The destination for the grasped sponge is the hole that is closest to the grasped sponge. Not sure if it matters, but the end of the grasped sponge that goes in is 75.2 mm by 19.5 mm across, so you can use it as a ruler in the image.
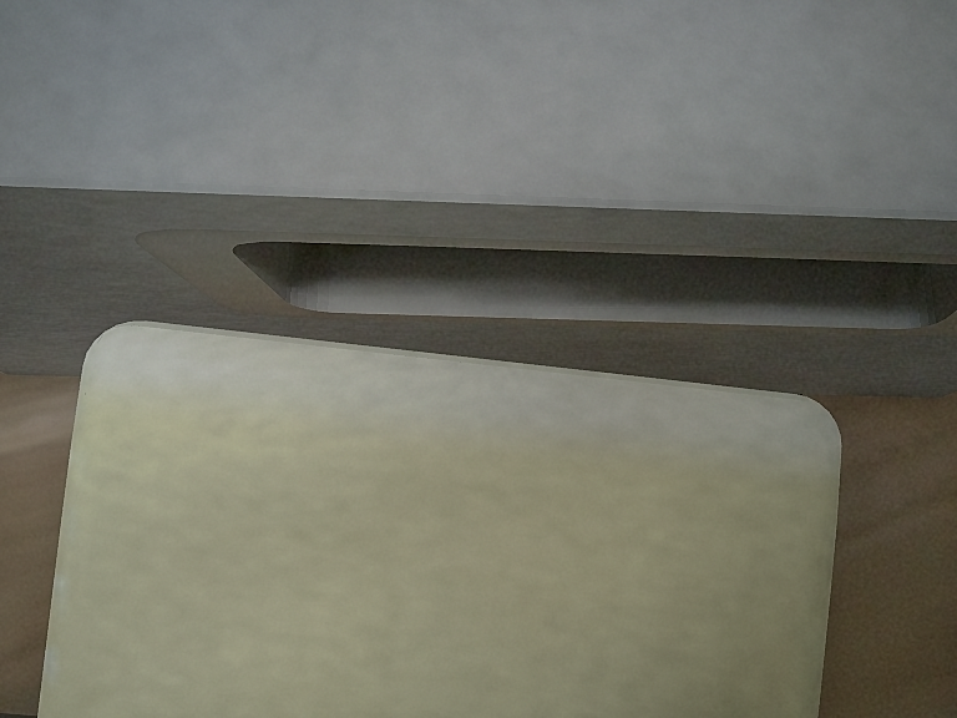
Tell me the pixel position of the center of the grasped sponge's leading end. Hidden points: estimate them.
[489, 360]
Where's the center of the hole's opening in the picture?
[621, 290]
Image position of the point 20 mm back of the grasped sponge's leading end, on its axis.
[467, 557]
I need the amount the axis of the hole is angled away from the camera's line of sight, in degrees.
71
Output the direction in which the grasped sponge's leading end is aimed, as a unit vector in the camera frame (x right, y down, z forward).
[0.11, -0.99, 0.05]
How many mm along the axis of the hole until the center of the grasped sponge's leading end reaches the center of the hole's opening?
7.8 mm
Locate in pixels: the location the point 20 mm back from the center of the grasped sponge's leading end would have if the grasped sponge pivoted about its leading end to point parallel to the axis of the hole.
[487, 561]
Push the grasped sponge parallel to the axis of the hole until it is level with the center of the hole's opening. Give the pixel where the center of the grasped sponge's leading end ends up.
[489, 288]
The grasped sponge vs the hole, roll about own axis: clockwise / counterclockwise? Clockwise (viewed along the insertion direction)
clockwise
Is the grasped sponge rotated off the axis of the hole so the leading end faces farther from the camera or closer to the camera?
closer
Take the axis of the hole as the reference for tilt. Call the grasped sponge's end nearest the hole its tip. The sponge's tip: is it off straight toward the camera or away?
Toward, by 11°.
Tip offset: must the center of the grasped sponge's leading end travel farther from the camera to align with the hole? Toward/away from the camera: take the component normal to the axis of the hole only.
yes
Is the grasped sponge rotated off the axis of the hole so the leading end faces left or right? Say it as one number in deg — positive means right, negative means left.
+7
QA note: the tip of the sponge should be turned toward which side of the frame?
Left
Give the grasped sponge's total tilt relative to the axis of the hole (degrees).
13
